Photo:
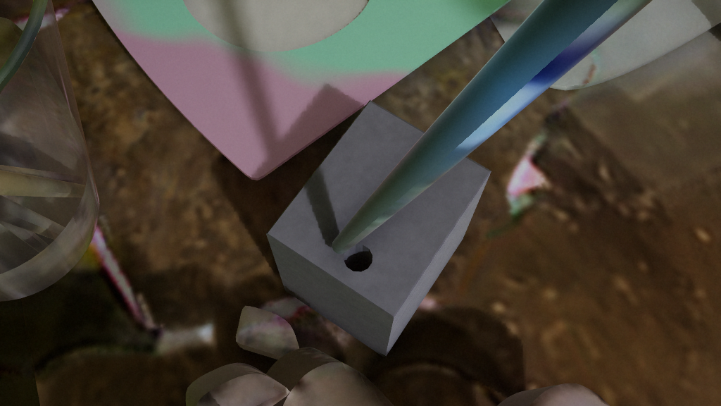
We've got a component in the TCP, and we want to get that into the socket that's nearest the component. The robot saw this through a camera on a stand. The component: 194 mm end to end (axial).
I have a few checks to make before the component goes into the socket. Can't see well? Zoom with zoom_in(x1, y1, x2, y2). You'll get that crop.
zoom_in(280, 170, 390, 280)
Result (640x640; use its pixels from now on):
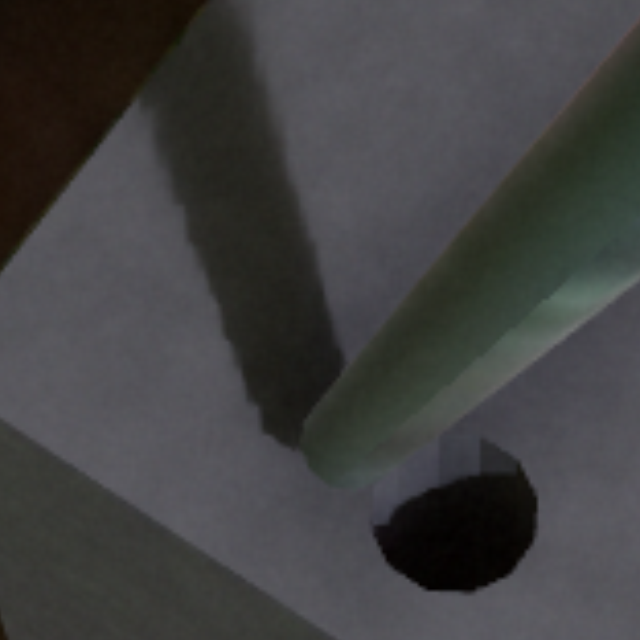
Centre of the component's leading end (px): [346, 442]
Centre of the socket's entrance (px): [454, 512]
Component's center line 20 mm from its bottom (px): [515, 286]
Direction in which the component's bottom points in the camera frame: [-0.29, 0.30, 0.91]
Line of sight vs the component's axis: 21°
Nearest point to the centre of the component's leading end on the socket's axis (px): [454, 482]
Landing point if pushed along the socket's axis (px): [348, 473]
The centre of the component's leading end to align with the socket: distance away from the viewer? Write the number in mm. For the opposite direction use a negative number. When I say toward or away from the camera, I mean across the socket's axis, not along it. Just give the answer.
-1.6
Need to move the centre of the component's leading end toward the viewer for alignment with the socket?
Yes
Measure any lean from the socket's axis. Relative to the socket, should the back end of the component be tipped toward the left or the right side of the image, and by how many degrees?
Toward the left side, 17 degrees
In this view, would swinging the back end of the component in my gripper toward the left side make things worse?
No
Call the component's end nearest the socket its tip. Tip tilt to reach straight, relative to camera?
5° toward the camera.
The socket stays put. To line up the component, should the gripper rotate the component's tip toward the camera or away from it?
Rotate the tip 5° toward the camera.
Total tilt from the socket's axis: 17°
